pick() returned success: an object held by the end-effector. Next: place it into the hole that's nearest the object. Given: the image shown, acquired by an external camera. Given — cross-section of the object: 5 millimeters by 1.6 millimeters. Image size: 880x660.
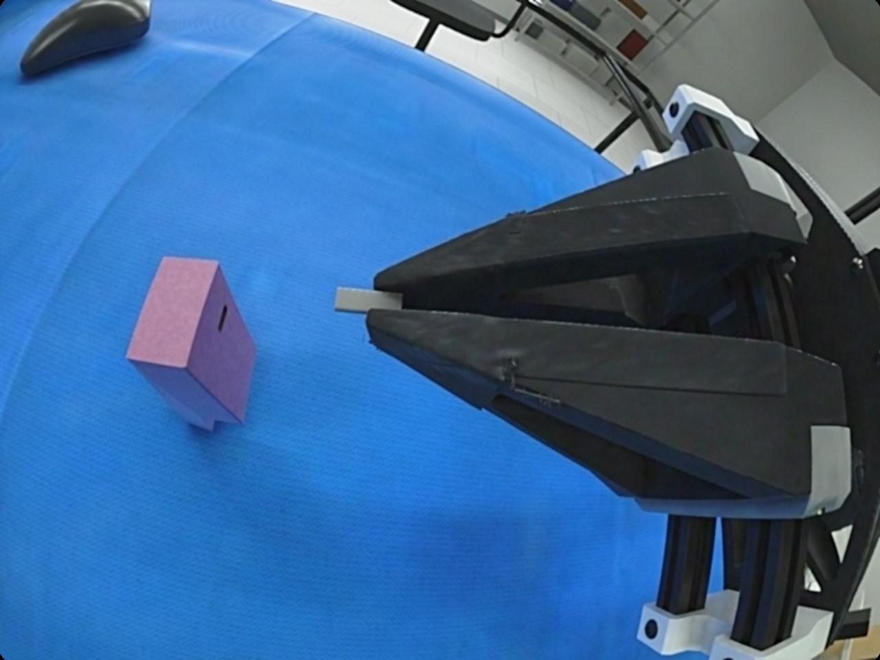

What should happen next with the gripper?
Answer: Turn the object 8° clockwise, as seen from its tail end. Move the object 6.4 mm toward the bottom of the picture and 0.8 mm to the far side. Then guide it straight in.

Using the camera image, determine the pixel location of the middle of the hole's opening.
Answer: (222, 318)

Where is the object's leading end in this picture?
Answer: (336, 299)

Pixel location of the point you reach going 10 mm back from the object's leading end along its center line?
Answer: (386, 304)

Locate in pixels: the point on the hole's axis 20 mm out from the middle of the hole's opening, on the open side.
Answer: (314, 329)

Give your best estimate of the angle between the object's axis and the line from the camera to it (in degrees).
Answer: 84

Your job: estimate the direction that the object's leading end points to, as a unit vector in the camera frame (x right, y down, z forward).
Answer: [-0.98, -0.09, -0.18]

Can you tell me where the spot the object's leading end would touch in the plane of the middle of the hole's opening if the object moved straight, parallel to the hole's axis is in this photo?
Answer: (224, 287)

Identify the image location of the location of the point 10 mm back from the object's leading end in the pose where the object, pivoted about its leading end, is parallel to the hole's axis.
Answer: (385, 305)
